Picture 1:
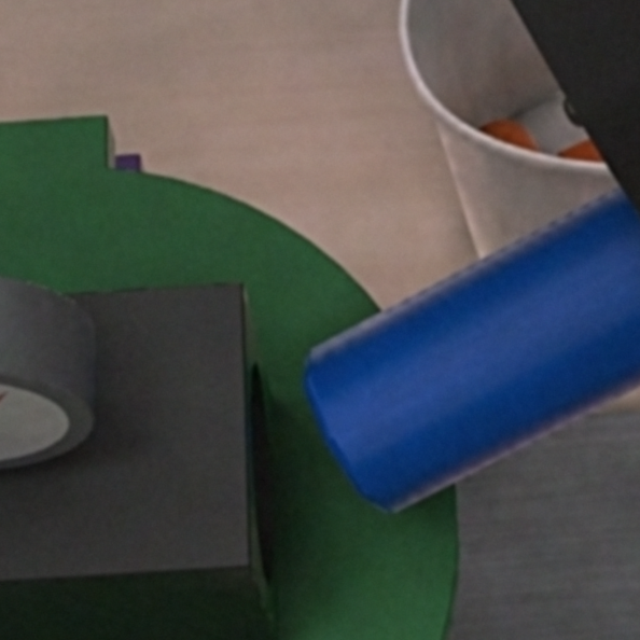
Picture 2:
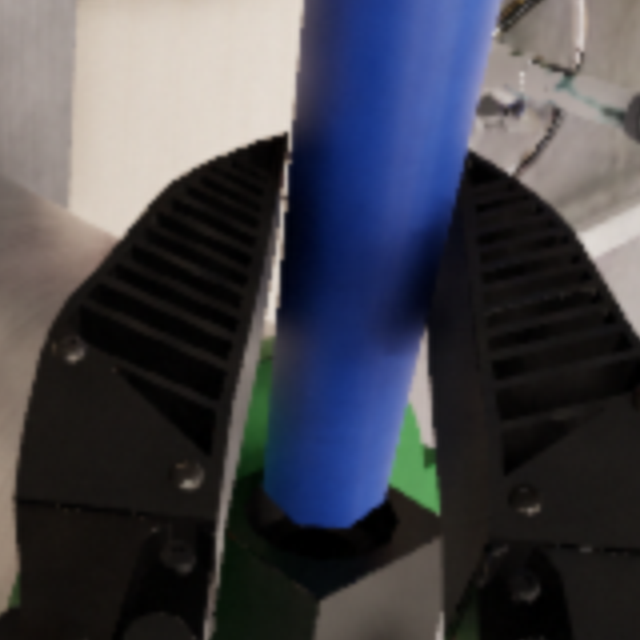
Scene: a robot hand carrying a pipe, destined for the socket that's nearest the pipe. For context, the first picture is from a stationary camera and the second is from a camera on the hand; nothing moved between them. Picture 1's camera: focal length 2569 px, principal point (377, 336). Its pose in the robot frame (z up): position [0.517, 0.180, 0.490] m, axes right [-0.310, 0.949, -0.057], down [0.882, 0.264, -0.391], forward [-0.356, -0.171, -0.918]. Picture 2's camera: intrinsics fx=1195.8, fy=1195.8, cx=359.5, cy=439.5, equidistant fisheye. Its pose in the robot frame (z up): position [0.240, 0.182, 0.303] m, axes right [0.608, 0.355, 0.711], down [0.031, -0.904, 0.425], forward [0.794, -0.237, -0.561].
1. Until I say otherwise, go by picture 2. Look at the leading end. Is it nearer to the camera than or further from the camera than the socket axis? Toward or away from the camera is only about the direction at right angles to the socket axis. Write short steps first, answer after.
Picture 2: leading end at (324, 478), socket at (321, 514)
Picture 1: leading end at (342, 435), socket at (261, 474)
Let g be the gap along the axis, d the offset away from picture 2's camera, and s the offset to the right in picture 2
s ≈ -0.3 mm
In picture 2 it looks 6.6 mm out along the axis: 0.83 g + 0.56 d = 6.6
In picture 1 it looks -4.3 mm across the axis (down is positive): 0.93 d + 0.37 s = -4.3
Solving: g = 11.0 mm, d = -4.5 mm
Final answer: nearer
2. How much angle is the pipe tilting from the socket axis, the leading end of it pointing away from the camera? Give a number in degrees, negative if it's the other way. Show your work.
If it were straight, the pipe would be seen about 58° from end-on
It's seen about 32° from end-on
Its tail end leans 58 - 32 = 26° nearer to the camera, so its leading end points further from the camera
Final answer: 26
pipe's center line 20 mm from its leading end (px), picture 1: (477, 365)
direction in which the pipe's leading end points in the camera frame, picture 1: [-0.87, 0.46, 0.19]
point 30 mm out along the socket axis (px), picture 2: (339, 376)
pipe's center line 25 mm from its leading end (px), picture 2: (336, 398)
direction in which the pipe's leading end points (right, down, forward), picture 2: [-0.11, 0.56, 0.82]
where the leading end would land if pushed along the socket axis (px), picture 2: (318, 527)
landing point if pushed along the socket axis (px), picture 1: (258, 441)
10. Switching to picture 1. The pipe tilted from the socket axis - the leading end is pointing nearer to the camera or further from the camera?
further
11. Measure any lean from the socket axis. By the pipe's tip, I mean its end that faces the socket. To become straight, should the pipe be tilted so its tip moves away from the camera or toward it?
It should be tilted so its tip moves toward the camera.
